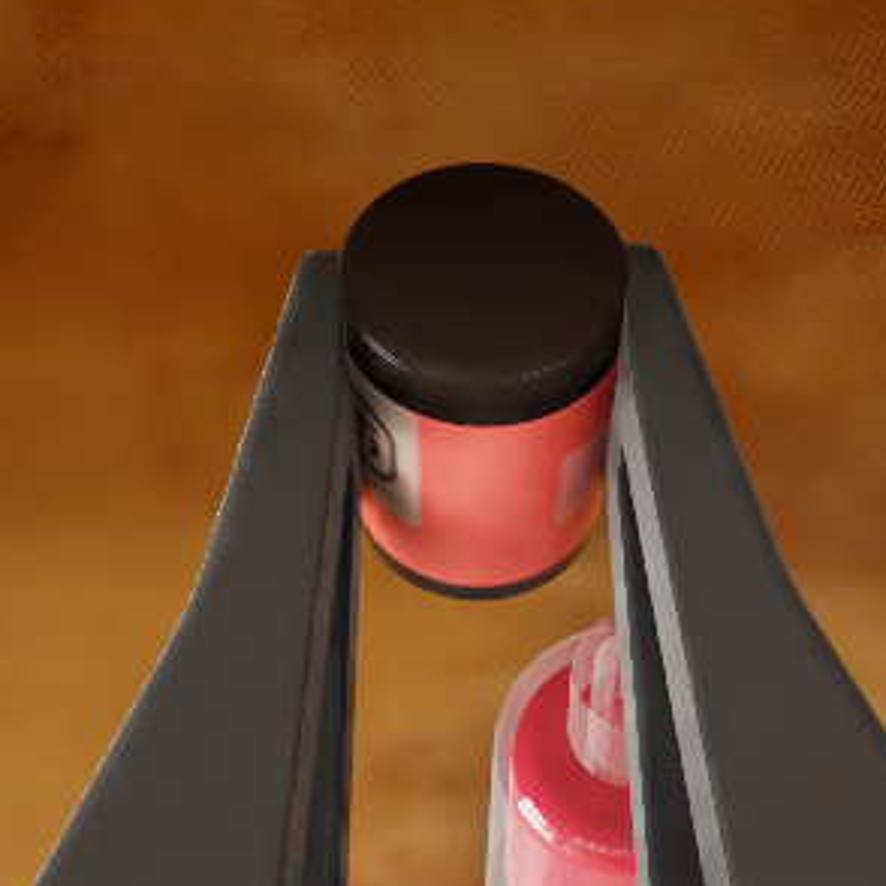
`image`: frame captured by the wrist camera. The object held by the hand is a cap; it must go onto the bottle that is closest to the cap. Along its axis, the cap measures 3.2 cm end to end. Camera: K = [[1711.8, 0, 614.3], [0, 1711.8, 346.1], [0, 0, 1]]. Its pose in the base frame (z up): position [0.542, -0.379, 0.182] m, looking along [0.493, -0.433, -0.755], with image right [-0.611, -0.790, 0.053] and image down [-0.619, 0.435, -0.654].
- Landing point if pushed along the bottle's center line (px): (480, 606)
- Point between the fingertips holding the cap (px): (481, 278)
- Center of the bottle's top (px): (640, 669)
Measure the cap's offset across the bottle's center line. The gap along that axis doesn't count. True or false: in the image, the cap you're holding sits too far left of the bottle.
True
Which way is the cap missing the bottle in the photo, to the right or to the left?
It's missing it to the left.
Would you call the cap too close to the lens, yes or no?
No
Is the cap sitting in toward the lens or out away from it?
out
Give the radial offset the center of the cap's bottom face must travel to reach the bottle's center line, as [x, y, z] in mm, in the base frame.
[-14.6, -8.3, 0.0]
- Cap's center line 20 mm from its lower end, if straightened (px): (477, 346)
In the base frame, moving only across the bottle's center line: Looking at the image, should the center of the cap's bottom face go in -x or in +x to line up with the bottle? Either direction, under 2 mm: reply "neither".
-x
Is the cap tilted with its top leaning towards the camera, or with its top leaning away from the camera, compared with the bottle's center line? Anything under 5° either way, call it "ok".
ok
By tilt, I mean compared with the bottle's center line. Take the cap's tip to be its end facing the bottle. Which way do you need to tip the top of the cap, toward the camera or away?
away
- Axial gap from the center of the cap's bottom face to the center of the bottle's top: 18.6 mm
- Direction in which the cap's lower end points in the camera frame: [-0.08, 0.61, 0.79]
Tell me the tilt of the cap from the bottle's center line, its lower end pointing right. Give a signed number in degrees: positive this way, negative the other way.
-1
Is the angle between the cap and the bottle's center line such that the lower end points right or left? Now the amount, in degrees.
1° left
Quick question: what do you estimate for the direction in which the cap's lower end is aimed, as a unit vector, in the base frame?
[0.06, -0.02, -1.00]
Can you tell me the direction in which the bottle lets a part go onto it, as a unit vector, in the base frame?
[0.00, 0.00, -1.00]
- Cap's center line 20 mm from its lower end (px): (483, 358)
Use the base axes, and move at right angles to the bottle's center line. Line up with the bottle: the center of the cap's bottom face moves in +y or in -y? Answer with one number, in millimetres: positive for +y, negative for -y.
-8.3
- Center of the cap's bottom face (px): (479, 493)
